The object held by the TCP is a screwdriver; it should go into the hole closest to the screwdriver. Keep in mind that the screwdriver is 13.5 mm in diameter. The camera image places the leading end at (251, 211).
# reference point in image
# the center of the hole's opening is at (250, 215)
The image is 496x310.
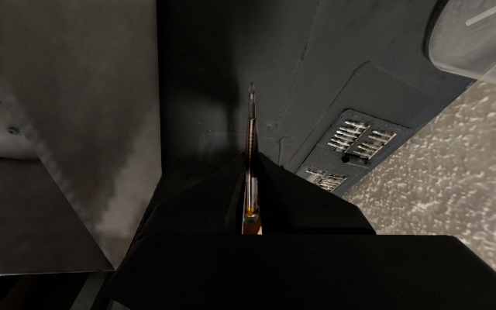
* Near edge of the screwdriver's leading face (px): (251, 218)
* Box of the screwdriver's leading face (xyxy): [244, 205, 258, 217]
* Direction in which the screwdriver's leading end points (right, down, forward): [0.01, 0.83, 0.55]
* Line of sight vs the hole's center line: 28°
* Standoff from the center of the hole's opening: 4.8 mm
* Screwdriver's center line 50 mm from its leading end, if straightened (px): (250, 174)

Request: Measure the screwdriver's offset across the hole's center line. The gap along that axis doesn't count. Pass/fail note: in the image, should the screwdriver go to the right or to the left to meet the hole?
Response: To the left

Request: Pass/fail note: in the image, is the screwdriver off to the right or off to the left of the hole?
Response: Off to the right

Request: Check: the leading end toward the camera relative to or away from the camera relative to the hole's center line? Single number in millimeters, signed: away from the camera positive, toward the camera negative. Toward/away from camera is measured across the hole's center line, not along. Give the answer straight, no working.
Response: 1.6

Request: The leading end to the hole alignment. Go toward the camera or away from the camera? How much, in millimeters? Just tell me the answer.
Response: Toward, 1.6 mm

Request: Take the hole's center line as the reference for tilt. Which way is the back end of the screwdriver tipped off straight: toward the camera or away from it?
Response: The back end is tipped away from the camera.

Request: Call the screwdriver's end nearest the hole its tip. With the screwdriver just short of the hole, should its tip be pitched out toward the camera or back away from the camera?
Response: Back away from the camera
